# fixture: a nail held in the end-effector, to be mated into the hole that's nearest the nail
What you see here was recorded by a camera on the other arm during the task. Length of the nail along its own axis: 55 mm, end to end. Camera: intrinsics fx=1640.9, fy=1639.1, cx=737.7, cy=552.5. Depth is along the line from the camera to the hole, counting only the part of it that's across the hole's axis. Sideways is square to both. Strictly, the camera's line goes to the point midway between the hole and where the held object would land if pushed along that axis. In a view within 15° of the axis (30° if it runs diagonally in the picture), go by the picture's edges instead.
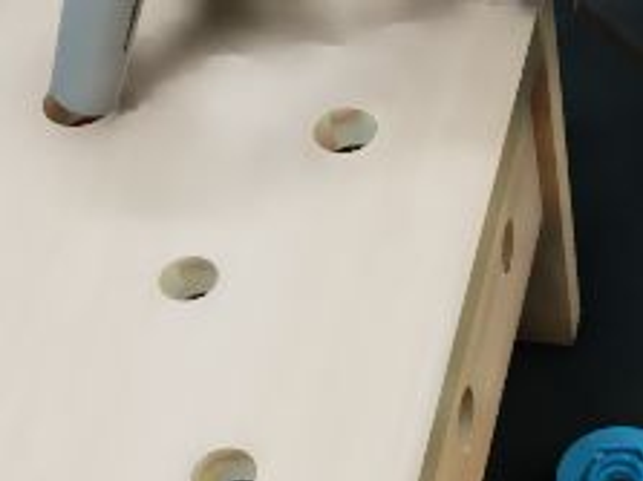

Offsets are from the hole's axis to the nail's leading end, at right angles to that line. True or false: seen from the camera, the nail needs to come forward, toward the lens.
False

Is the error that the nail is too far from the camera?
No
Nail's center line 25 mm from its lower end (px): (102, 2)
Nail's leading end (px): (83, 95)
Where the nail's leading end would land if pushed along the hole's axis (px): (90, 110)

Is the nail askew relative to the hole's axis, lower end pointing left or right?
Left
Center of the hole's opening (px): (79, 101)
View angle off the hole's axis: 50 degrees
